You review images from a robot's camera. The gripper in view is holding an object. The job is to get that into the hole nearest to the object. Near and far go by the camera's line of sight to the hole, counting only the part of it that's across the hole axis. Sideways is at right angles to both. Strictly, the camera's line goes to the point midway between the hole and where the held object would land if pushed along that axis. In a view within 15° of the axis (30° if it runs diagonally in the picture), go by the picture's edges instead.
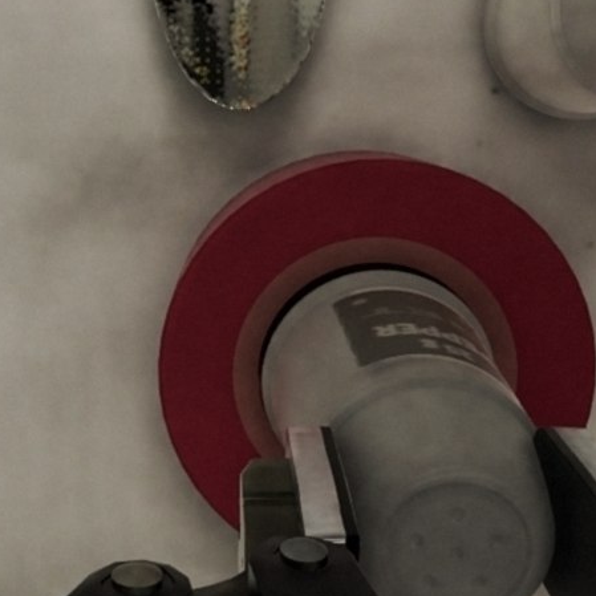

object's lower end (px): (375, 379)
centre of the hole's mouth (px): (373, 376)
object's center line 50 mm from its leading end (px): (423, 483)
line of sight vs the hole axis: 15.8°
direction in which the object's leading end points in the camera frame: [0.07, -0.25, 0.97]
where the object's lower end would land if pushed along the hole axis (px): (373, 375)
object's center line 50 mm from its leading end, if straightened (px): (415, 461)

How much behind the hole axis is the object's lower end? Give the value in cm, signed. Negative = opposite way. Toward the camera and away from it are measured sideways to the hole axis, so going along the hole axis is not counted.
0.0

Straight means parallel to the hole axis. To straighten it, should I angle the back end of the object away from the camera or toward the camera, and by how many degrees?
Toward the camera, 4.3 degrees

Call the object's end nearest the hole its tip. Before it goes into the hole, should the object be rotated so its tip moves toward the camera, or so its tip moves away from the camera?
It should be rotated so its tip moves away from the camera.
